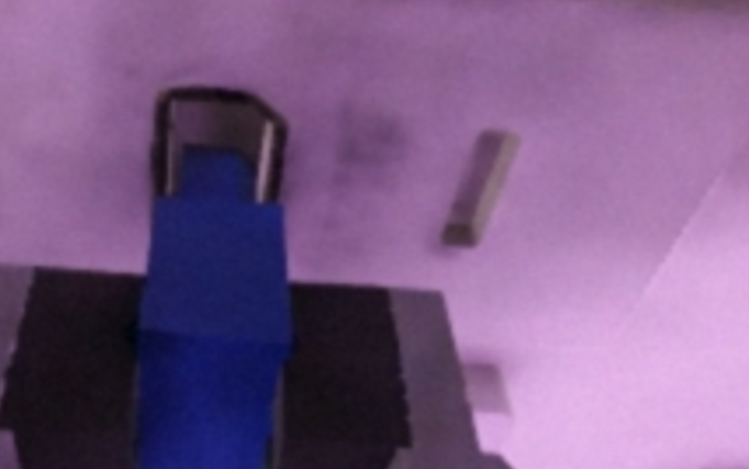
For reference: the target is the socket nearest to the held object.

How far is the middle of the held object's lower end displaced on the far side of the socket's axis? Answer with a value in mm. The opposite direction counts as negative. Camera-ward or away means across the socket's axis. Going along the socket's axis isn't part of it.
2
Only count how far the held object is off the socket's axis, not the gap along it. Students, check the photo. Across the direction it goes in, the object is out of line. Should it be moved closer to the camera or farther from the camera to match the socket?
Closer
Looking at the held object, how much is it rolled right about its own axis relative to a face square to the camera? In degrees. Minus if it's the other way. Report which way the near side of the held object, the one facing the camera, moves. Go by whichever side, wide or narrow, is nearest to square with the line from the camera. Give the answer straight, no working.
2
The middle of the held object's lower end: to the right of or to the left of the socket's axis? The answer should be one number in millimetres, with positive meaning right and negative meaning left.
0
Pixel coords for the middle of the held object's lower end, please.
[214, 205]
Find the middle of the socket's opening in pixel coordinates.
[216, 178]
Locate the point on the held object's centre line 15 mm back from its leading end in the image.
[209, 312]
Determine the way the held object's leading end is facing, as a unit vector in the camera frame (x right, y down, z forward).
[0.00, -0.67, 0.74]
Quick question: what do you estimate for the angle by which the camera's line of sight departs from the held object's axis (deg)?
43°
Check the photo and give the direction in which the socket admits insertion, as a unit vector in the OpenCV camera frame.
[0.00, -0.67, 0.74]
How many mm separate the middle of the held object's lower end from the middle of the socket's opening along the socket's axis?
2 mm
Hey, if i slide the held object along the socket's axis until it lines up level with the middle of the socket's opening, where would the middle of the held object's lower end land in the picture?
[214, 190]
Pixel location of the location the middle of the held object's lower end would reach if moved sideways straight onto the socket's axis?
[215, 193]
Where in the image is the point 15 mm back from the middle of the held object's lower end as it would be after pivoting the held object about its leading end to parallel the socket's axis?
[209, 312]
